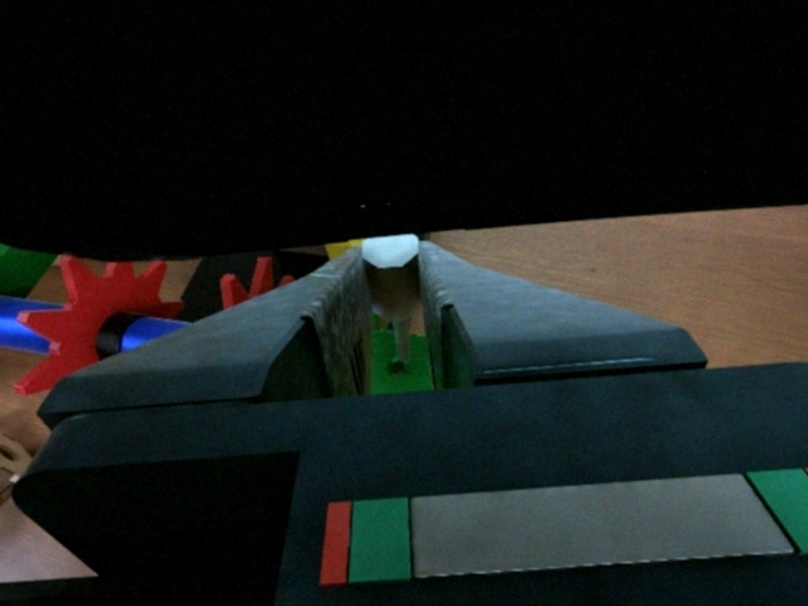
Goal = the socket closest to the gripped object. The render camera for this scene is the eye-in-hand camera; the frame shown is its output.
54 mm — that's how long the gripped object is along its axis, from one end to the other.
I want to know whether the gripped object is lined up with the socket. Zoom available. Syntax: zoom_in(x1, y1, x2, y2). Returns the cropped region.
zoom_in(320, 280, 450, 410)
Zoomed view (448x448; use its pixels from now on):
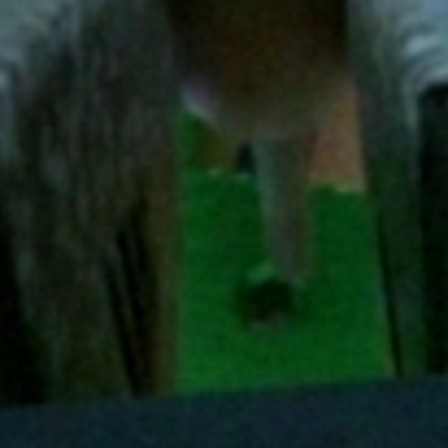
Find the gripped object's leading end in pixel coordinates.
[294, 278]
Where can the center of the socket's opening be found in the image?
[270, 300]
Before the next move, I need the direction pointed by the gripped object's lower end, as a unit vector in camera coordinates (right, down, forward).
[0.07, 0.63, 0.77]
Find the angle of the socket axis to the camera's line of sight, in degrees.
24.9 degrees
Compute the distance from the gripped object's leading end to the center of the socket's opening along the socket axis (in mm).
4.5 mm
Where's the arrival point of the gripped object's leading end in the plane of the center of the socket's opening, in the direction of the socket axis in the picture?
[298, 297]
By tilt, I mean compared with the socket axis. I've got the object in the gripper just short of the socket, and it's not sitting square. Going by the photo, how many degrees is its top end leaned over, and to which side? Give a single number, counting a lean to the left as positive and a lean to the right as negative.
-2.1°
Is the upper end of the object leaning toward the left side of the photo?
No
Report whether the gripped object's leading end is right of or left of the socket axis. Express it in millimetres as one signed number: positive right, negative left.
2.9
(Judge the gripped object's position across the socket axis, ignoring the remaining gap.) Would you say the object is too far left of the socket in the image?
No
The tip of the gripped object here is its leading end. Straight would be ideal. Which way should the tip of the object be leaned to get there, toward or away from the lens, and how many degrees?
Away from the lens, 6.4°
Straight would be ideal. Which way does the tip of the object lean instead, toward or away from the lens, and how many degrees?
Toward the lens, 6.4°
